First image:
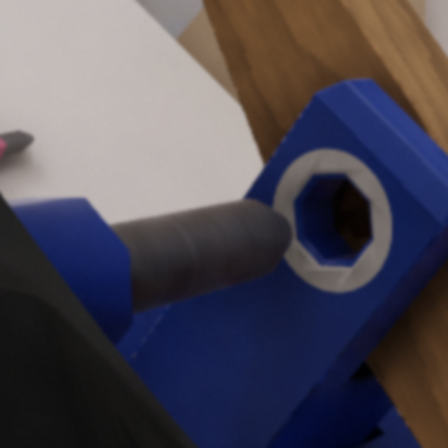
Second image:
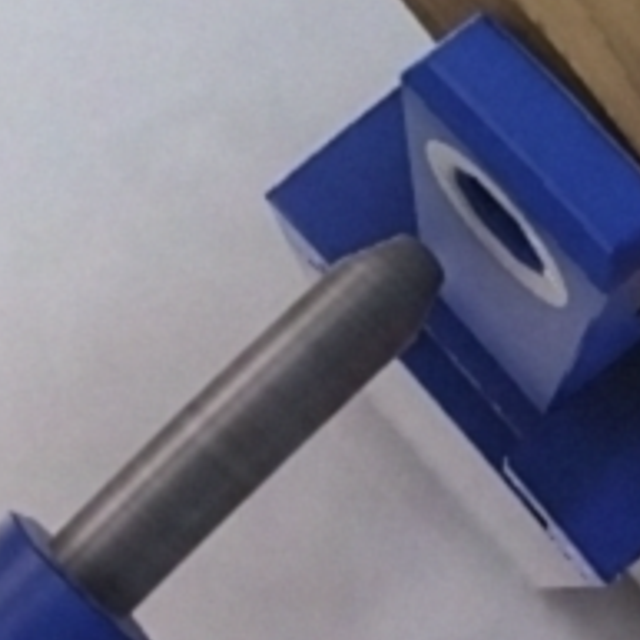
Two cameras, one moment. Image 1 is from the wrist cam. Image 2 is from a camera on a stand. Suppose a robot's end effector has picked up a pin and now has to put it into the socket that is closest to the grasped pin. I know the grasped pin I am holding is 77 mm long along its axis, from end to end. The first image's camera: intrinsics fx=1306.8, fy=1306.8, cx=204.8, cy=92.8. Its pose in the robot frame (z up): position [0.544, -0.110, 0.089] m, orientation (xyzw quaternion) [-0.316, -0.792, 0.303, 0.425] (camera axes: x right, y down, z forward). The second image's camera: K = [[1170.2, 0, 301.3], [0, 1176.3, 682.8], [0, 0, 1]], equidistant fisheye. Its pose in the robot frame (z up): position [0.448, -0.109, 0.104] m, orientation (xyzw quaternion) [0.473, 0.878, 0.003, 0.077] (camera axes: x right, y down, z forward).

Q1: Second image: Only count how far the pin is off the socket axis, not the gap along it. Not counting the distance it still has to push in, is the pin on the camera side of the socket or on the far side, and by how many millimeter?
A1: On the far side, 3.5 mm.
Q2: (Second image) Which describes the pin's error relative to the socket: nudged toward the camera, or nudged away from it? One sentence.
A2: It's nudged away from the camera.
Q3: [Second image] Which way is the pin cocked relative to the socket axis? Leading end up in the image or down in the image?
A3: Up
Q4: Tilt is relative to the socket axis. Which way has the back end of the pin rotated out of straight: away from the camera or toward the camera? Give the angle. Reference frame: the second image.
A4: Toward the camera, 7°
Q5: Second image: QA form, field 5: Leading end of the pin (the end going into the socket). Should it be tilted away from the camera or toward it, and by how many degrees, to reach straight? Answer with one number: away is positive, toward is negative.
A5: -7°
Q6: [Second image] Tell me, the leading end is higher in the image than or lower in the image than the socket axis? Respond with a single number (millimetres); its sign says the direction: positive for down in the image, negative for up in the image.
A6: -1.4
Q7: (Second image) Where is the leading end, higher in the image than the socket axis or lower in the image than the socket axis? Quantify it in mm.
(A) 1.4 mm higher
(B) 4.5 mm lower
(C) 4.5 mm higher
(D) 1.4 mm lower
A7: A
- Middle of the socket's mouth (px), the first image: (331, 220)
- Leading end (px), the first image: (274, 232)
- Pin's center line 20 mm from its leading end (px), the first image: (163, 259)
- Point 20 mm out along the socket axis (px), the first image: (207, 249)
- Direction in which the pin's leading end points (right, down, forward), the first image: [0.54, -0.03, 0.84]
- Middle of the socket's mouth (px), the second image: (496, 223)
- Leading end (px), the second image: (425, 255)
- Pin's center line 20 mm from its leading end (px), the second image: (227, 441)
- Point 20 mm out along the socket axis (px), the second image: (281, 402)
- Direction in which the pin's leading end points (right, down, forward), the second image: [0.72, -0.69, -0.05]
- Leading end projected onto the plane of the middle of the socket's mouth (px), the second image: (476, 214)
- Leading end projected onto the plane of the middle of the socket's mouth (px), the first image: (302, 226)
